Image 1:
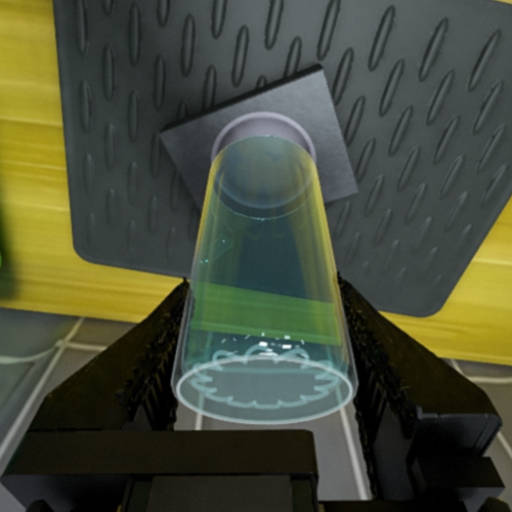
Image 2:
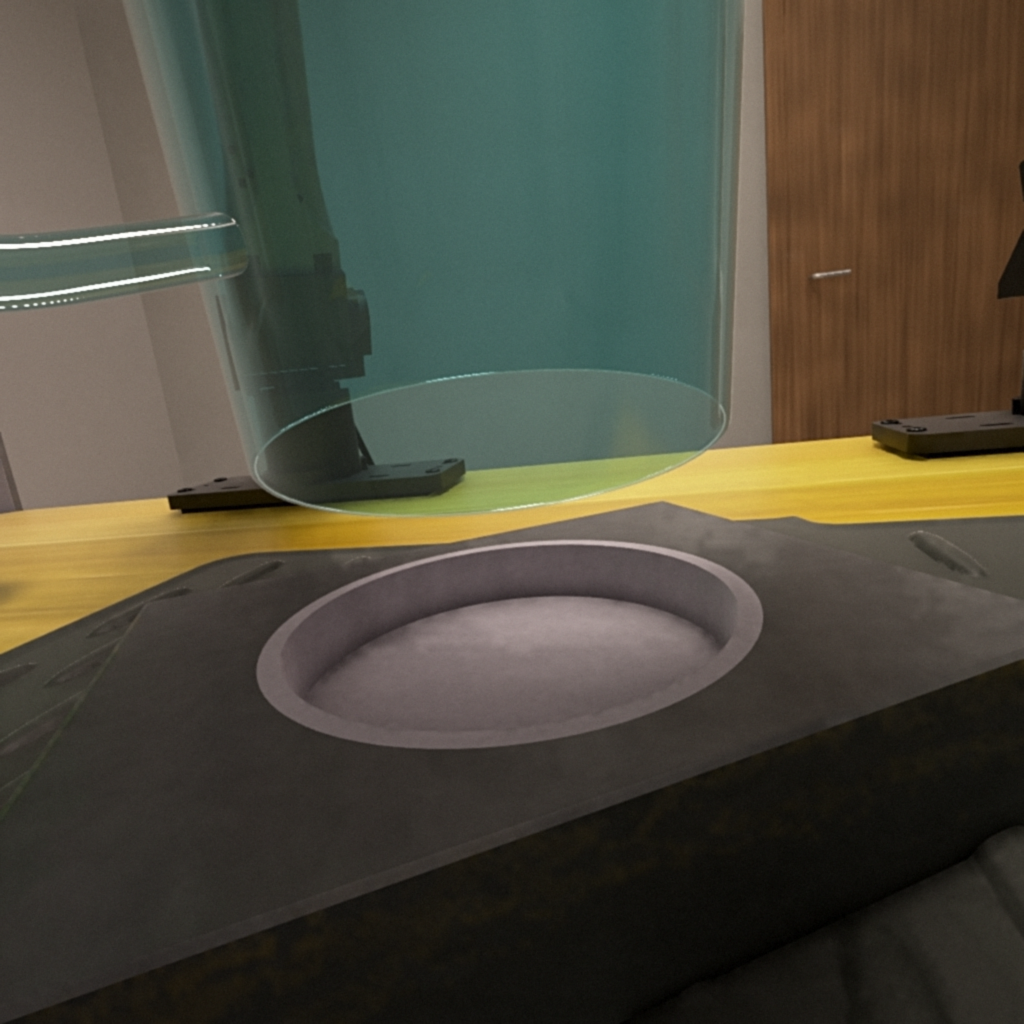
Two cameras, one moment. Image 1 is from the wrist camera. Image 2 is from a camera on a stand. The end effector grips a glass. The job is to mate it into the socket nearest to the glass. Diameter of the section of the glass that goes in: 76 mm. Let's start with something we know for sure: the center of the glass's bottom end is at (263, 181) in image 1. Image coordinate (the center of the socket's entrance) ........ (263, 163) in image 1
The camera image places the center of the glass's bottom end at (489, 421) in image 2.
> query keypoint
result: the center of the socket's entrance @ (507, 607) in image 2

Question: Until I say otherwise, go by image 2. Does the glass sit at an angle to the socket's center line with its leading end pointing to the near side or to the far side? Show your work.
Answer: Leading end at (489, 421)
50 mm back along its center line: (448, 59)
If it were straight, that would be at (448, 85)
The difference has a component of 33.9 px to the near side
At about 3.36 px/mm, that's 33.9 / 3.36 = 10.1 mm
Its back end leans asin(10.1 / 50) = 12° that way, so its leading end points to the far side
Answer: far side
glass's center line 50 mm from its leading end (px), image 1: (263, 233)
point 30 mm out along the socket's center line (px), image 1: (262, 180)
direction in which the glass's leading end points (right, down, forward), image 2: [0.09, 0.91, 0.41]
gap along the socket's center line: 32.7 mm
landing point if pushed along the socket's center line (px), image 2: (511, 605)
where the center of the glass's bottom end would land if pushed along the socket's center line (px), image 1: (264, 162)
